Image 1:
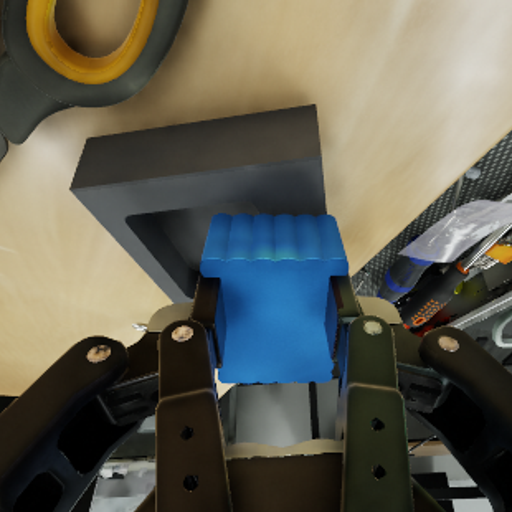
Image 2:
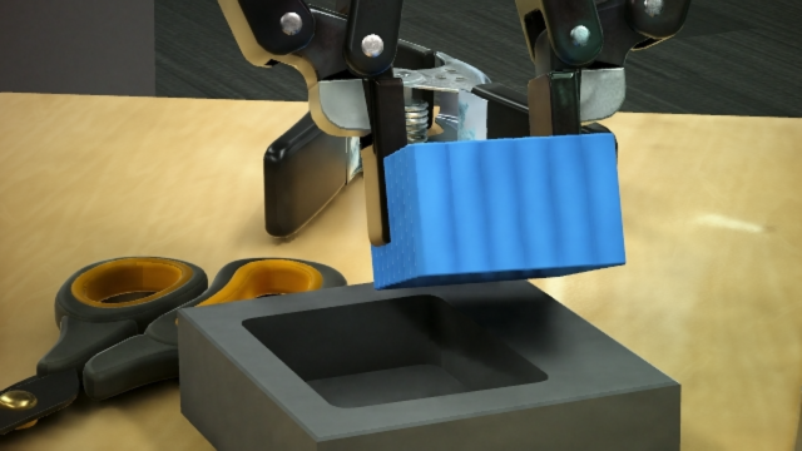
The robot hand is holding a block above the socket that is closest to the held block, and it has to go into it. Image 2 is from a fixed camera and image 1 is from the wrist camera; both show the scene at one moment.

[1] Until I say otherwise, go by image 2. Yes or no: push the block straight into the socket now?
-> No. Tilt the block's back end 3° to the right and 20° nearer to the camera, pivoting on its leading end. Twist it 11° anticlockwise, as seen from its back end. Shift the block 23.9 mm to the left and 9.2 mm nearer to the camera. Then push it straight in.
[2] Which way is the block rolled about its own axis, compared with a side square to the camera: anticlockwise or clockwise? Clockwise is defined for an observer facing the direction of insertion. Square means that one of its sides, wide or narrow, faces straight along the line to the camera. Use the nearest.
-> anticlockwise
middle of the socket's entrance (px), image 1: [216, 260]
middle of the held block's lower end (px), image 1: [275, 281]
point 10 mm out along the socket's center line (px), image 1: [215, 279]
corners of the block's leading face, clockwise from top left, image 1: [209, 212], [338, 212], [323, 332], [225, 334]
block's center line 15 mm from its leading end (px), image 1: [276, 305]
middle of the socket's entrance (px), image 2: [390, 349]
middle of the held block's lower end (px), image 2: [495, 278]
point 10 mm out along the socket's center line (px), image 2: [389, 306]
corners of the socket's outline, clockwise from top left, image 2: [236, 320], [435, 292], [554, 379], [339, 412]
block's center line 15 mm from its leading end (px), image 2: [491, 212]
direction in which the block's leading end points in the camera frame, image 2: [0.07, 1.00, -0.05]
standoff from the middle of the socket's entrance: 13.4 mm
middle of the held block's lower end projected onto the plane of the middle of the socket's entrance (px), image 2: [496, 334]
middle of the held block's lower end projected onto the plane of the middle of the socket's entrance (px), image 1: [274, 254]
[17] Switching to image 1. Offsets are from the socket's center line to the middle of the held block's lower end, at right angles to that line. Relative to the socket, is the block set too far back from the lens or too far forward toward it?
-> Too far forward toward the lens, 6.1 mm.
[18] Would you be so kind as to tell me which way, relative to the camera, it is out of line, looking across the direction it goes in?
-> Toward the camera
